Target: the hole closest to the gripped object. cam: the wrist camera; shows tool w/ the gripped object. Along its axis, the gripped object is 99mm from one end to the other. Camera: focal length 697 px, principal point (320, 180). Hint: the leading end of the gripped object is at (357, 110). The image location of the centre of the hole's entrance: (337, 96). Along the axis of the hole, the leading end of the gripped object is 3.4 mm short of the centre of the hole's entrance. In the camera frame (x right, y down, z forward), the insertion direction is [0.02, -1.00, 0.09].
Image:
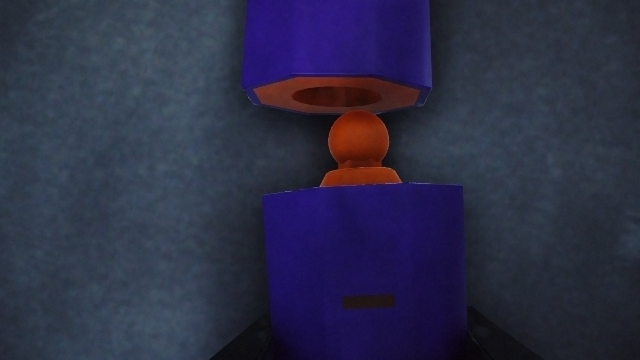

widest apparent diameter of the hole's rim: 88 px
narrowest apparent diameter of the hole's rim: 19 px
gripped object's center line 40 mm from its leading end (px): (368, 335)
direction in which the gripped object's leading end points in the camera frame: [-0.05, -0.99, 0.10]
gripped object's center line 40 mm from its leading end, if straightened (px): (353, 335)
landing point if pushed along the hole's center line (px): (357, 92)
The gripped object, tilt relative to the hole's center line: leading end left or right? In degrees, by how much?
left, 4°
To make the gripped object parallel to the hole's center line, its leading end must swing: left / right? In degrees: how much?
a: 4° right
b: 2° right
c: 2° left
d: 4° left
a
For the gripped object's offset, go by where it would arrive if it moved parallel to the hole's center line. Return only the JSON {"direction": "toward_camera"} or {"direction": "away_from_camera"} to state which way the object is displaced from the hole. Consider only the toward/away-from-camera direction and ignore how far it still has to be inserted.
{"direction": "toward_camera"}
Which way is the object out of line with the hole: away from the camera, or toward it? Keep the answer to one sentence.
It is out of line toward the camera.
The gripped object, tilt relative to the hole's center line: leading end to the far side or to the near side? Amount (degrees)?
0°
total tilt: 4°
